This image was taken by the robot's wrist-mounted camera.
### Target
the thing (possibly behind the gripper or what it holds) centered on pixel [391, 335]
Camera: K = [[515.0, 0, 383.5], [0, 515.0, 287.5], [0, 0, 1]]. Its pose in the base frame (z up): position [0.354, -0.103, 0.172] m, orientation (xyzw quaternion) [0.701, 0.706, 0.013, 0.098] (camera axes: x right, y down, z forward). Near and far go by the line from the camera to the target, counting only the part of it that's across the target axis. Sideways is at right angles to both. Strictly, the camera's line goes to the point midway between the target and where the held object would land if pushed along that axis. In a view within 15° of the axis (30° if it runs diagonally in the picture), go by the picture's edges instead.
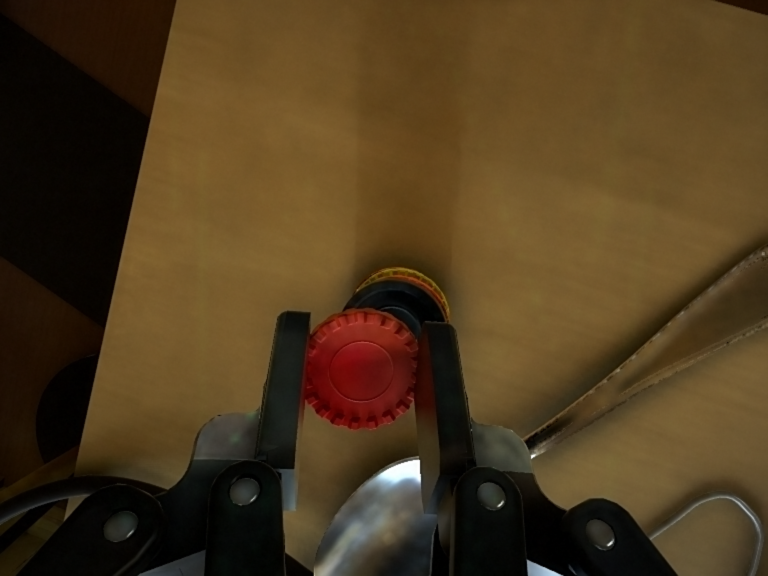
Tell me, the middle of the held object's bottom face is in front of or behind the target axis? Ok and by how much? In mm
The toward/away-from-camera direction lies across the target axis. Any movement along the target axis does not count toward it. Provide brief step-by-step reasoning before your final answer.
Leading end at (361, 365), target at (391, 335)
Gap along the axis ≈ 14.7 mm
Pushed straight on, it lands at (369, 350)
Its miss has a component of 22.9 px away from the viewer
Scale that way ≈ 3.35 px/mm
Offset = 22.9 / 3.35 = 6.8 mm
So: 6.8 mm behind

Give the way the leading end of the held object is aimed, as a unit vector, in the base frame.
[-0.08, -0.20, -0.98]

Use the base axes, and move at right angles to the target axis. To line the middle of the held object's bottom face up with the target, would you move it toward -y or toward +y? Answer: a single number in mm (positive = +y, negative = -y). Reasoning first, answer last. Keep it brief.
Move to the right ≈ 3.7 mm, along [0.43, 0.90, 0.00]
Move away from the viewer ≈ -6.9 mm, along [0.90, -0.43, 0.00]
y: 3.7 × 0.9 + -6.9 × -0.43 = 6.3 mm
So: 6.3

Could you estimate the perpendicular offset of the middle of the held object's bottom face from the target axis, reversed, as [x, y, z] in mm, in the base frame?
[-4.6, 6.3, 0.0]

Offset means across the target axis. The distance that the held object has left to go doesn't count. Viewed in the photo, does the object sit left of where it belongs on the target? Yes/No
Yes

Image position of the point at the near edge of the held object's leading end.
(387, 312)

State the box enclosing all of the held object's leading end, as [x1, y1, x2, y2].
[300, 307, 421, 420]

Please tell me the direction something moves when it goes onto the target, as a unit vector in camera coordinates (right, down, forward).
[0.12, -0.16, 0.98]

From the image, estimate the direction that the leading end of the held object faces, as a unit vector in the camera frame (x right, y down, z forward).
[-0.08, -0.24, 0.97]

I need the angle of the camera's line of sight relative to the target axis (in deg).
15

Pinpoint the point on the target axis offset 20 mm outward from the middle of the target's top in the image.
(382, 355)

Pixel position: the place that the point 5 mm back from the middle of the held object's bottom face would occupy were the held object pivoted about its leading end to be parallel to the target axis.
(358, 371)
